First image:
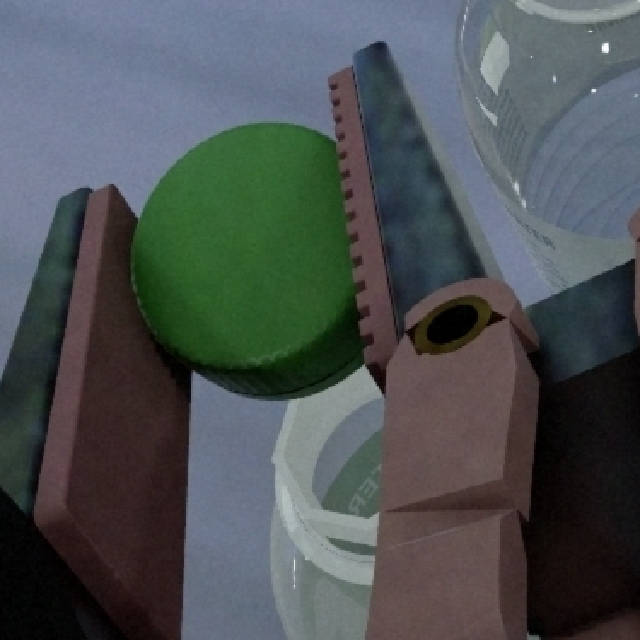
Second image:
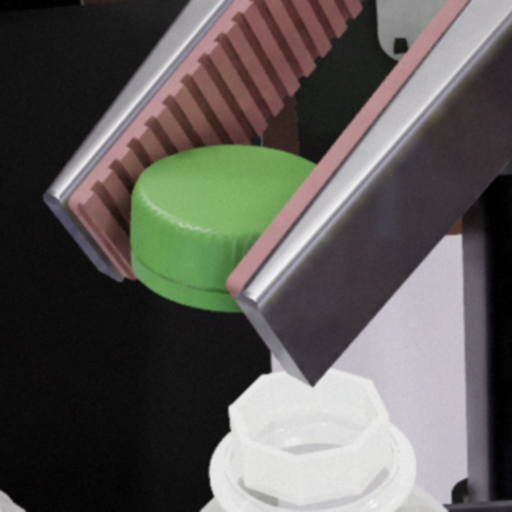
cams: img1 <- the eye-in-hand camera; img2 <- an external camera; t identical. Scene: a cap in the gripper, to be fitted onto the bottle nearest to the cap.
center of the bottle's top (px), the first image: (359,438)
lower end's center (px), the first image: (287,275)
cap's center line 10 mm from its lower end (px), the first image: (252,245)
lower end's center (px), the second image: (235,260)
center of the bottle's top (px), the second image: (307,411)
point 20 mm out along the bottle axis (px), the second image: (298,298)
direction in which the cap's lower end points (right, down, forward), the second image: [-0.01, 0.90, 0.44]
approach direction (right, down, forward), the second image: [0.11, 0.87, 0.49]
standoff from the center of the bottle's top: 29 mm
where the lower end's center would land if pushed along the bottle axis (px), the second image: (251,426)
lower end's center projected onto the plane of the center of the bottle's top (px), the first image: (370,373)

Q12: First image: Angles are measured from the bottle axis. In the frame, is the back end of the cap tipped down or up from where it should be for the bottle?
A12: down

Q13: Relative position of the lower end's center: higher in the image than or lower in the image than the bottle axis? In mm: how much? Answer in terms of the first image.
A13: higher, 9 mm

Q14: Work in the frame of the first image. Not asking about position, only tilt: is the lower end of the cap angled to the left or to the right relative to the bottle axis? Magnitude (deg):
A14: right, 0.1°

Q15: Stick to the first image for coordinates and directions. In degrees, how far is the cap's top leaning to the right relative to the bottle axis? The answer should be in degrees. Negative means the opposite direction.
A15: -0.1
